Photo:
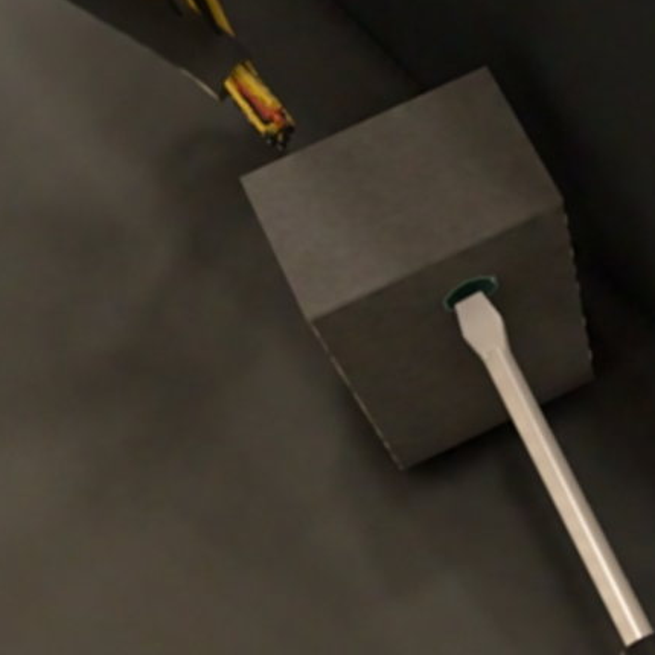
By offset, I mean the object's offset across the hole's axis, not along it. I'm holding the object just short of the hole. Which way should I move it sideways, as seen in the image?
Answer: Right.
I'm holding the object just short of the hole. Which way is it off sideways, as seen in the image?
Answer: Left.
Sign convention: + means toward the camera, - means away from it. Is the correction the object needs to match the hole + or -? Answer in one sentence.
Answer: The correction is -.
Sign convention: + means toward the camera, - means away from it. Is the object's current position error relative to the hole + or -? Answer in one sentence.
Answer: The error is +.
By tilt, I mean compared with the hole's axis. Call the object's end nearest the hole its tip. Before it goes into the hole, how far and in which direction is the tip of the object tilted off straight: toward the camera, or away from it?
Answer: 2° away from the camera
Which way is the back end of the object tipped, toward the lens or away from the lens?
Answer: Toward the lens
